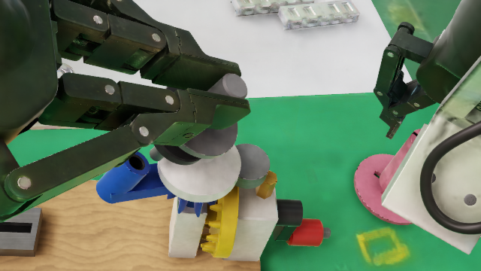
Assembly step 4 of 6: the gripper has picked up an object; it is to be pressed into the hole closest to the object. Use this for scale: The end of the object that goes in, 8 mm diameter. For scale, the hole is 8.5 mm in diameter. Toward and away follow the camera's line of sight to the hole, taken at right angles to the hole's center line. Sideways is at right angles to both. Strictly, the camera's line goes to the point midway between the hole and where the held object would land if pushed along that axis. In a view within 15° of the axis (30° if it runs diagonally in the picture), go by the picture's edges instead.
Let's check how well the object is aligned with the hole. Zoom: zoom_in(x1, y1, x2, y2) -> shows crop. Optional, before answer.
zoom_in(100, 100, 200, 200)
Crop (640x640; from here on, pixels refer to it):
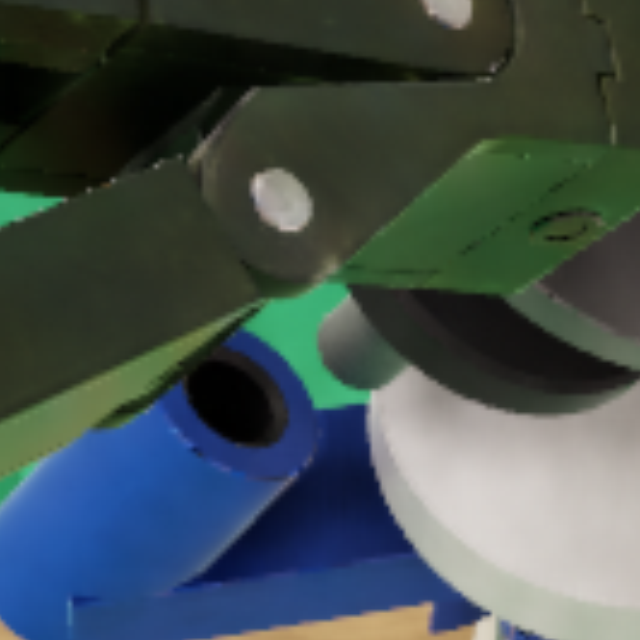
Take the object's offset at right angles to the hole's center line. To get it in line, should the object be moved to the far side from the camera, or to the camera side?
To the camera side, 8.4 mm.
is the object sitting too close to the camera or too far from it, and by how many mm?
too far from the camera, 8.4 mm
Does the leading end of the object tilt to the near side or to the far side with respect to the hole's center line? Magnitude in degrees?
Far side, 13°
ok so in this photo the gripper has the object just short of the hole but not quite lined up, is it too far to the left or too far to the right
too far to the right
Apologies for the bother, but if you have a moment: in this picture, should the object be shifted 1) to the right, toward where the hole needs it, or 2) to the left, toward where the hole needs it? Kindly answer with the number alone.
2
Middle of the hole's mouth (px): (235, 397)
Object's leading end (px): (353, 353)
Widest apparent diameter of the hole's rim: 103 px
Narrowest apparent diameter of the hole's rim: 68 px
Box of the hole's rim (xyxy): [189, 355, 279, 440]
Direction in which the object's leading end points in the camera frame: [-0.58, 0.43, 0.69]
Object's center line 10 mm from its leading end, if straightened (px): (415, 286)
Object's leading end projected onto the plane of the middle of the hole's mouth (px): (321, 388)
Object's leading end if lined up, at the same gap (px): (267, 361)
